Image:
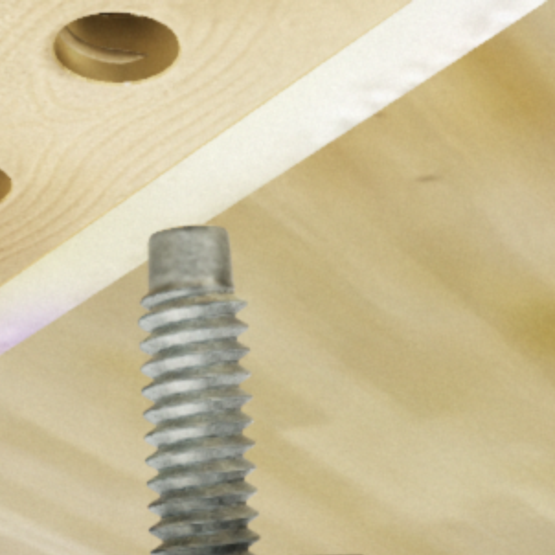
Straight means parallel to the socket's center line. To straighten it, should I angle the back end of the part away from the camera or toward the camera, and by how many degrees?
Toward the camera, 16.2 degrees
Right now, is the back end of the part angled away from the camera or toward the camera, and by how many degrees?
Away from the camera, 16.2 degrees
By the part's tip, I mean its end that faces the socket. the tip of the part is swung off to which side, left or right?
left
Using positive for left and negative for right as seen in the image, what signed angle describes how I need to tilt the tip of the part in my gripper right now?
-6.7°
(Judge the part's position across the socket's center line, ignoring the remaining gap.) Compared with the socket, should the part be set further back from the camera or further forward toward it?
Further forward
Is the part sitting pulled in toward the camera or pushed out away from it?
Pushed out away from the camera, 1.2 mm.
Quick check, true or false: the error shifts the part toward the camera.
False
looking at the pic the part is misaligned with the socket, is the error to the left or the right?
to the right
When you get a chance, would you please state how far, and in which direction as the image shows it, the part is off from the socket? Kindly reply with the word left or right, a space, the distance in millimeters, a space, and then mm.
right 8.8 mm
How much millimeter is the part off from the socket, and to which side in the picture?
8.8 mm to the right
